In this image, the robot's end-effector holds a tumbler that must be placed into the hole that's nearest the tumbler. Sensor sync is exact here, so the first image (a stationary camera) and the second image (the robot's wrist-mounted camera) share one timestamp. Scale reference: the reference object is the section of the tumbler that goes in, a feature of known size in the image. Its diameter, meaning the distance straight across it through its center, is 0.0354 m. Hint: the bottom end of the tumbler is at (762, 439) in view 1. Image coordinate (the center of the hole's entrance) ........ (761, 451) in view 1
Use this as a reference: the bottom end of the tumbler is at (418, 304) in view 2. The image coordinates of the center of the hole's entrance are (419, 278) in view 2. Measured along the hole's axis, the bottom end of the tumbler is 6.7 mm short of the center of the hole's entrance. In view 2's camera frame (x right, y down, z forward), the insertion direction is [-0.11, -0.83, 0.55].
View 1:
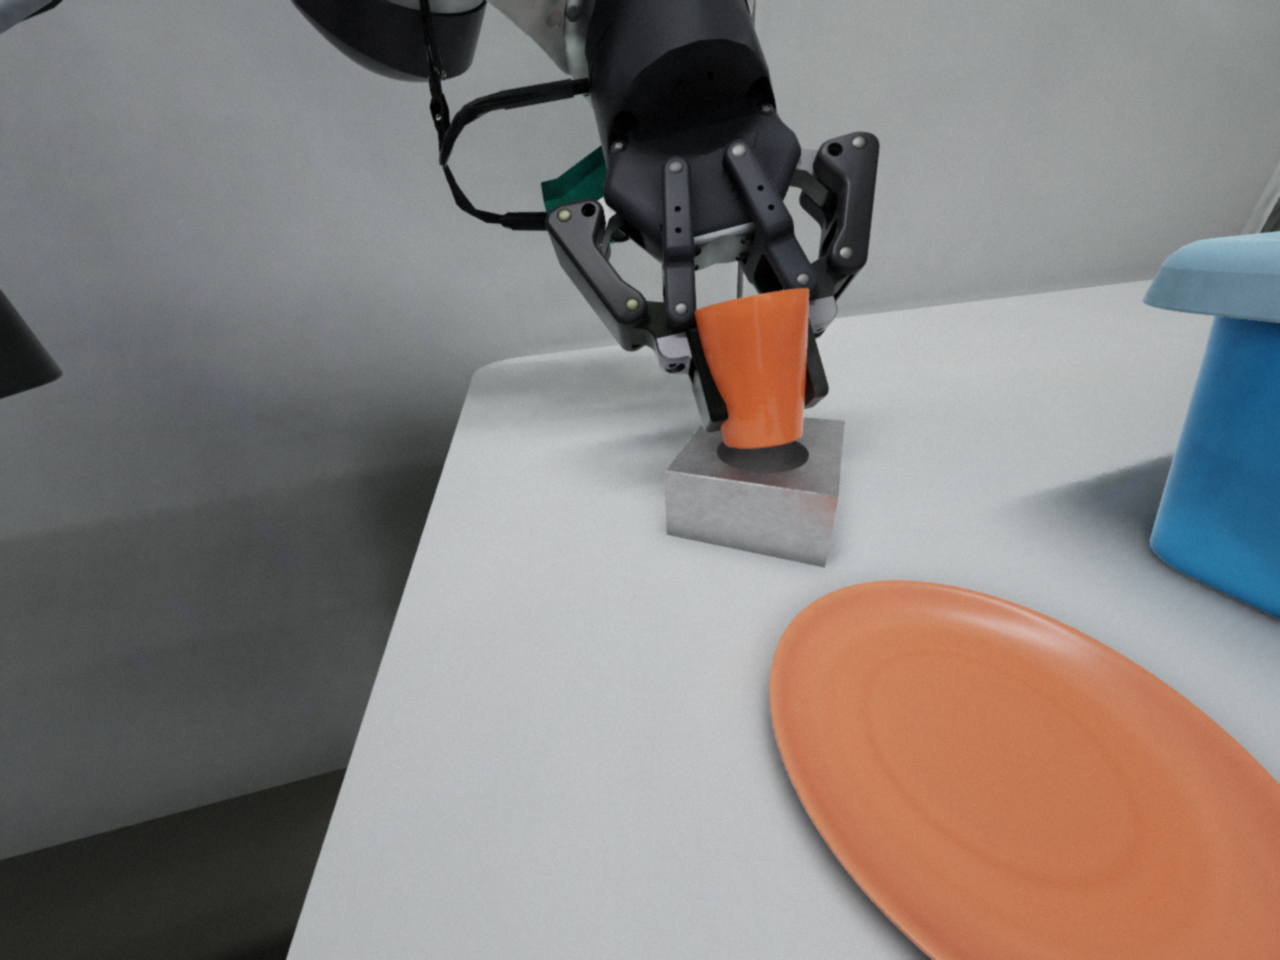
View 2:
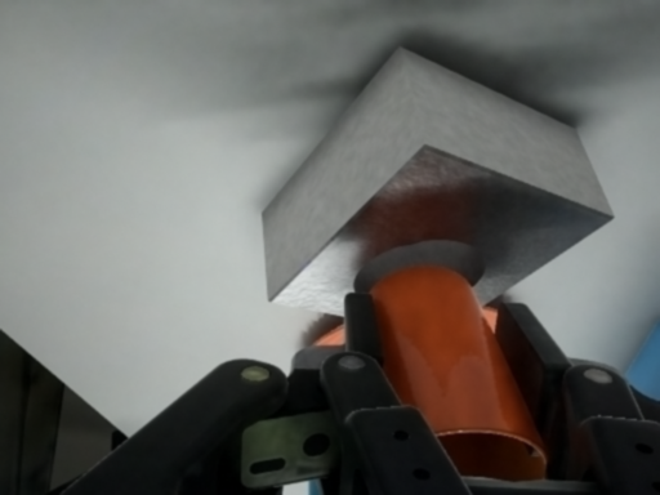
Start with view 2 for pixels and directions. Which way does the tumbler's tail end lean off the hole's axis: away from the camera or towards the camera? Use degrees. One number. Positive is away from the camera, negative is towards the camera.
-15
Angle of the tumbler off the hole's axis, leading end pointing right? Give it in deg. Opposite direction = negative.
0
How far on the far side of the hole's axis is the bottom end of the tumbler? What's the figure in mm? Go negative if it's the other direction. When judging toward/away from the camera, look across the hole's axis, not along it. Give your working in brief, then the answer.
View 2: leading end at (418, 304), hole at (419, 278)
View 1: leading end at (762, 439), hole at (761, 451)
Let g be the gap along the axis, d the offset away from view 2's camera, and s the offset to the right in view 2
s ≈ -1.8 mm
In view 2 it looks 7.0 mm out along the axis: 0.87 g + 0.49 d = 7.0
In view 1 it looks 4.8 mm out along the axis: 0.9 g - 0.35 d + 0.26 s = 4.8
Solving: g = 6.7 mm, d = 2.3 mm
=> +2.3
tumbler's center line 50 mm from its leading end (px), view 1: (750, 308)
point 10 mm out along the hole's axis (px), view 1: (763, 429)
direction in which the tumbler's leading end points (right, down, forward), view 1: [0.16, 0.95, 0.27]
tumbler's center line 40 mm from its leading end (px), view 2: (444, 431)
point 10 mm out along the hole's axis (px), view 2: (426, 309)
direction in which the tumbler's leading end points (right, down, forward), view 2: [-0.05, -0.66, 0.75]
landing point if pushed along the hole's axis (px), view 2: (414, 283)
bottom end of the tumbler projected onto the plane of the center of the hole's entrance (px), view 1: (761, 454)
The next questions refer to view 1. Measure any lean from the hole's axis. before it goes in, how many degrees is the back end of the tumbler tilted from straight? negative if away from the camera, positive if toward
-12°
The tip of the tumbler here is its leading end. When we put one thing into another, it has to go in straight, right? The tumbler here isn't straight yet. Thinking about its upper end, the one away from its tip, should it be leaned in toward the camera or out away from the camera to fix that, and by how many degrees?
In toward the camera, 12 degrees.
